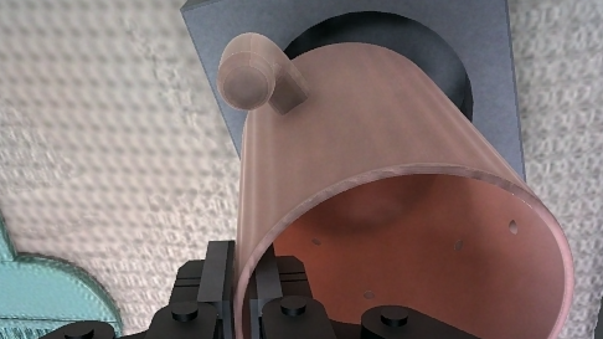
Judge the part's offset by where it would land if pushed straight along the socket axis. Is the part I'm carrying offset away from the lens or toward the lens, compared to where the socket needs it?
It's offset away from the lens.
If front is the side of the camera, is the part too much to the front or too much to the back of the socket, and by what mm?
Too much to the back, 6.8 mm.
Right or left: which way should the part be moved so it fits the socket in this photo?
right
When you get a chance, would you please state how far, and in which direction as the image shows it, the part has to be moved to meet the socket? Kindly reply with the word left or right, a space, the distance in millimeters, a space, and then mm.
right 7.1 mm
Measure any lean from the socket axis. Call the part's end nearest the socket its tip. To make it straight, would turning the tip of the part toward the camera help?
Yes
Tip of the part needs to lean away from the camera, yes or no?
No
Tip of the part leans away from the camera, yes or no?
Yes
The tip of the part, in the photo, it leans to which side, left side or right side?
left
